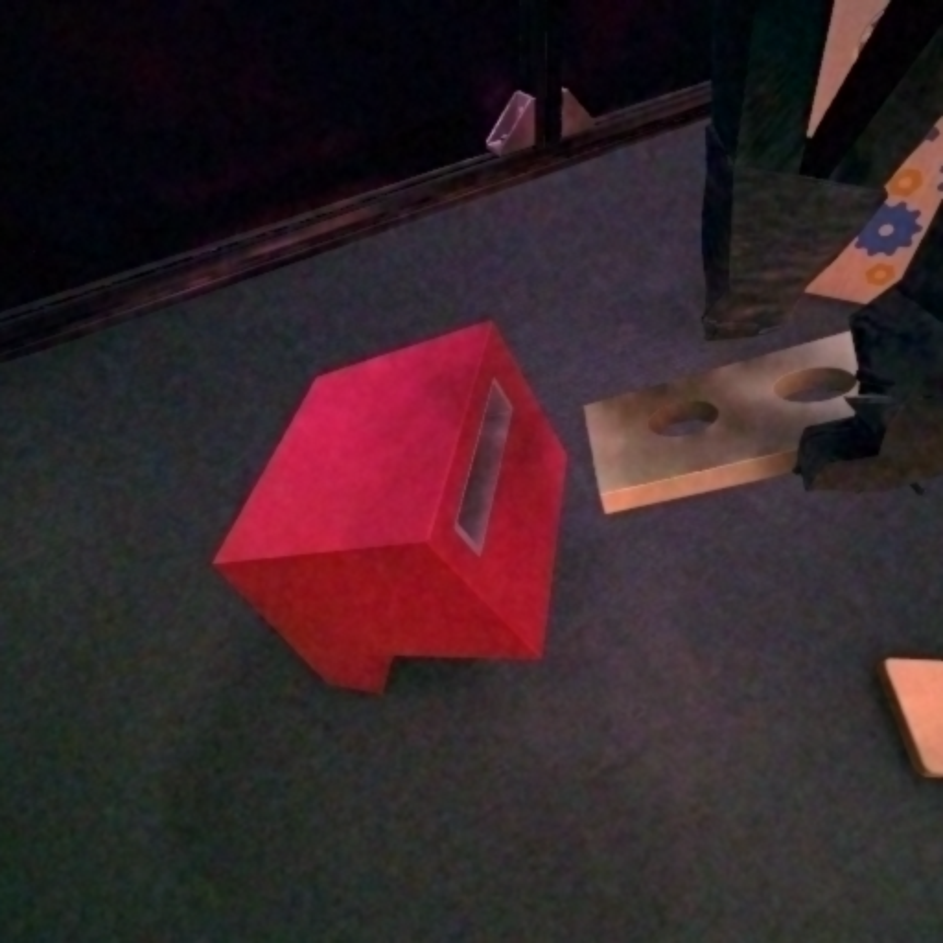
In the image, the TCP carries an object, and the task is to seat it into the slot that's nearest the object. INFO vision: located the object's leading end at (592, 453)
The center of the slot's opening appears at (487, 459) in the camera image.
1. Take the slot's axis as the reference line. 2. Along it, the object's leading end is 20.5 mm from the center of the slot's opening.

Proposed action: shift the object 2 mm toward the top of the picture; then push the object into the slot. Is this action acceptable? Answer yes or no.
No. Tilt the object's rear end 4° toward the bottom of the picture and 14° toward the viewer, pivoting on its leading end. Turn it 14° anticlockwise, as seen from its rear end. Then make that move, and slide it straight in.
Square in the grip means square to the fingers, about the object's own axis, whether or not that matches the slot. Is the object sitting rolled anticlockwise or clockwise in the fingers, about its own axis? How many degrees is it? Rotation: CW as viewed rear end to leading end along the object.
15° clockwise
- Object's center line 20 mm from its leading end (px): (711, 423)
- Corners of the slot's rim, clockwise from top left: (493, 382), (511, 411), (480, 549), (456, 522)
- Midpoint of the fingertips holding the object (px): (779, 399)
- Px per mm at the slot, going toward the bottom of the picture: 5.1
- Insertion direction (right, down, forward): [-0.86, 0.15, 0.48]
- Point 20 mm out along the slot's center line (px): (586, 441)
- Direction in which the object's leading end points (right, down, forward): [-0.93, 0.24, 0.26]
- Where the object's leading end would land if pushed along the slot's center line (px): (490, 471)
